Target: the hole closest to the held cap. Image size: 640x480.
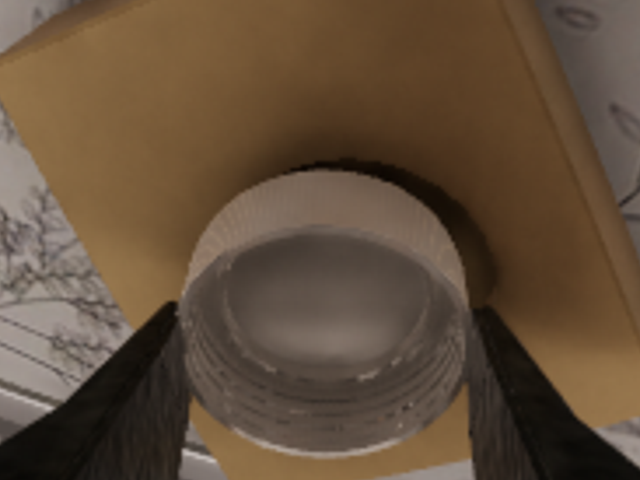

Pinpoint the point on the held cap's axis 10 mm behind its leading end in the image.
[324, 323]
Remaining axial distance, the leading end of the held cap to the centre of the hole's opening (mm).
4.4 mm
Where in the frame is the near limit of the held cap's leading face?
[366, 171]
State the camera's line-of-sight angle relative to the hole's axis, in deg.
35.5
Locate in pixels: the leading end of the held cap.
[326, 282]
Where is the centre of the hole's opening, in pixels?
[360, 280]
